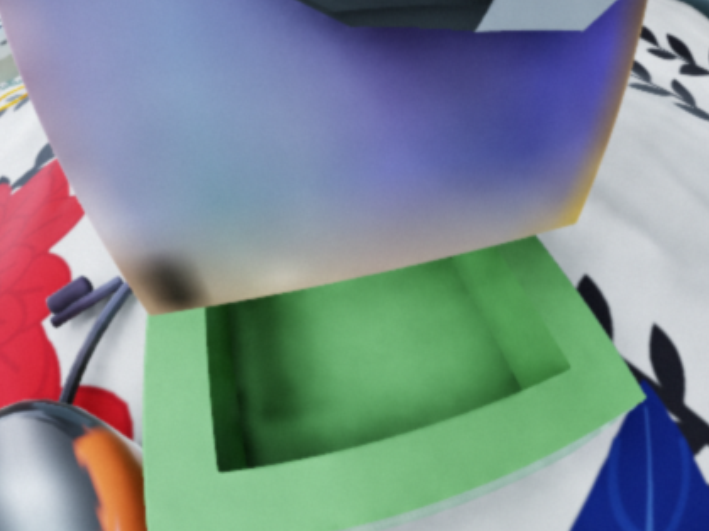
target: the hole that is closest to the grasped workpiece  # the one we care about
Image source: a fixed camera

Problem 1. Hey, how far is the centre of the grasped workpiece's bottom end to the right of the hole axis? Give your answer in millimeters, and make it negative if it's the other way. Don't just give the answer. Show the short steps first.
Leading end at (334,144), hole at (359,284)
Gap along the axis ≈ 26.9 mm
Pushed straight in, it lands at (343,250)
Its miss has a component of 14.6 px left
Scale that way ≈ 4.82 px/mm
Offset = 14.6 / 4.82 = 3.0 mm
Final answer: -3.0
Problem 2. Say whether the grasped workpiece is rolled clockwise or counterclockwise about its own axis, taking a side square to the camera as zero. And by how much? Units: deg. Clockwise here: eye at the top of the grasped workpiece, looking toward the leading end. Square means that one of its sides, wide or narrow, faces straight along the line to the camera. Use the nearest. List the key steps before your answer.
Across its leading end, its midline runs from (168,176) to (485,122)
Square to the camera, that would run from (173,159) to (496,136)
So it's rolled about 10° counterclockwise
Final answer: 10° counterclockwise
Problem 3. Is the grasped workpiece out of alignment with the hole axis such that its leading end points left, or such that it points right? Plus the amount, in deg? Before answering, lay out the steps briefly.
Leading end at (334,144)
20 mm back along its center line: (326,32)
If it were straight, that would be at (325,32)
The difference has a component of 0.9 px right
At about 6.78 px/mm, that's 0.9 / 6.78 = 0.1 mm
Its top leans asin(0.1 / 20) = 0° that way
Final answer: 0°
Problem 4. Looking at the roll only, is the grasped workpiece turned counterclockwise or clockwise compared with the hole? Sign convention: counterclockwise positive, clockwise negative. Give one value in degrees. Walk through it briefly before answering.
Across its leading end, its midline runs from (168,176) to (485,122)
Matched to the hole, that would run from (167,178) to (483,121)
So it's rolled about 1° clockwise
Final answer: -1
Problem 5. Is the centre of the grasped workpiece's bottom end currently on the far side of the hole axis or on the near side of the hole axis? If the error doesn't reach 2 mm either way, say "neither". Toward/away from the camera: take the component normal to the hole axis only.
Far side
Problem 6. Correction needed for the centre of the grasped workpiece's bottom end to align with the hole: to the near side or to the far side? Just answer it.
Near side
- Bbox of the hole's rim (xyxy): [204, 168, 571, 473]
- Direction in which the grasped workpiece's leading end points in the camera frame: [0.06, 0.73, 0.68]
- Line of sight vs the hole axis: 38°
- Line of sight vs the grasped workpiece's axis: 57°
